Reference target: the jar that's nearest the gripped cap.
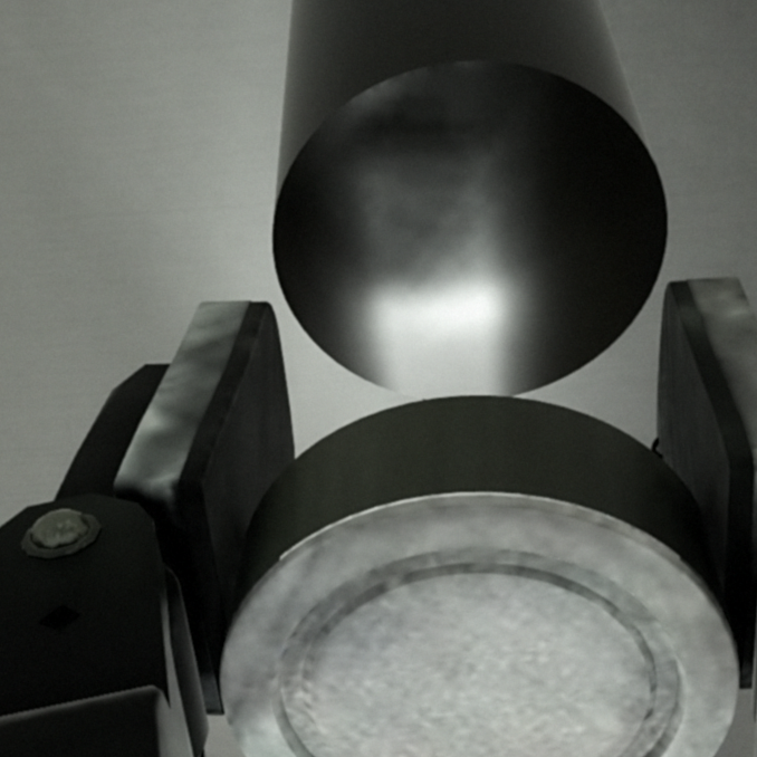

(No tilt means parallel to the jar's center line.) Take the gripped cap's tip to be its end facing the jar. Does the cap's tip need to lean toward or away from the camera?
It needs to lean toward the camera.

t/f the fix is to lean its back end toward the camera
false

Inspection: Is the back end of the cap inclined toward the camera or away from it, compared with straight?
The back end is inclined 5.5° toward the camera.

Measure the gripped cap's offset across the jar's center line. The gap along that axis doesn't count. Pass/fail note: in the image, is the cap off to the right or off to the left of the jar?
Off to the left

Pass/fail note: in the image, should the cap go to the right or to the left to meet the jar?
To the right

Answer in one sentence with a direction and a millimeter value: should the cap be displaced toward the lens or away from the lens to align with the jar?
It should be displaced 9 mm toward the lens.

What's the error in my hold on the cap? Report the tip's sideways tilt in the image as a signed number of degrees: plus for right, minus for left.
3.2°

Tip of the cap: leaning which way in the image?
Right

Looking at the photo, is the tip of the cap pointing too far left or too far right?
It's pointing too far right.
